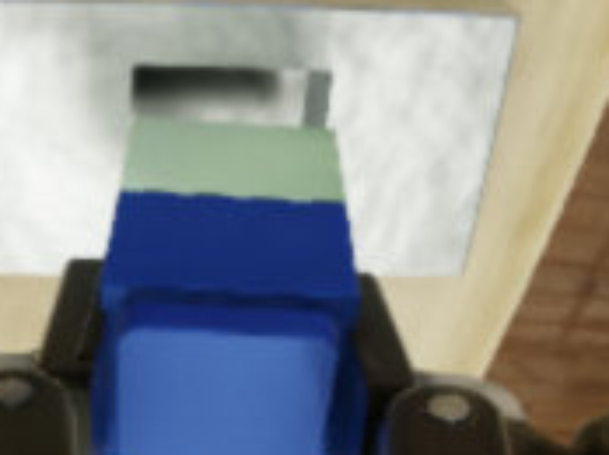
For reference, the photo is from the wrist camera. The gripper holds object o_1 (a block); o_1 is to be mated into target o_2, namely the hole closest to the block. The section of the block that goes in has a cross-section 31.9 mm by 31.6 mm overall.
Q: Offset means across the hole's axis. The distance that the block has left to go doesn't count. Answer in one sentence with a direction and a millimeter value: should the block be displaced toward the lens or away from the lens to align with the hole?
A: It should be displaced 2.9 mm toward the lens.
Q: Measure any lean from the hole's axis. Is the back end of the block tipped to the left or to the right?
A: left
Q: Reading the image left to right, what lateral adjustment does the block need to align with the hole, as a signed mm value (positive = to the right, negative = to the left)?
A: +1.3 mm
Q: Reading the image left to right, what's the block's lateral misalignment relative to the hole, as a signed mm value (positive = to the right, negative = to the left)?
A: -1.3 mm
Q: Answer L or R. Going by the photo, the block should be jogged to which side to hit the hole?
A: R
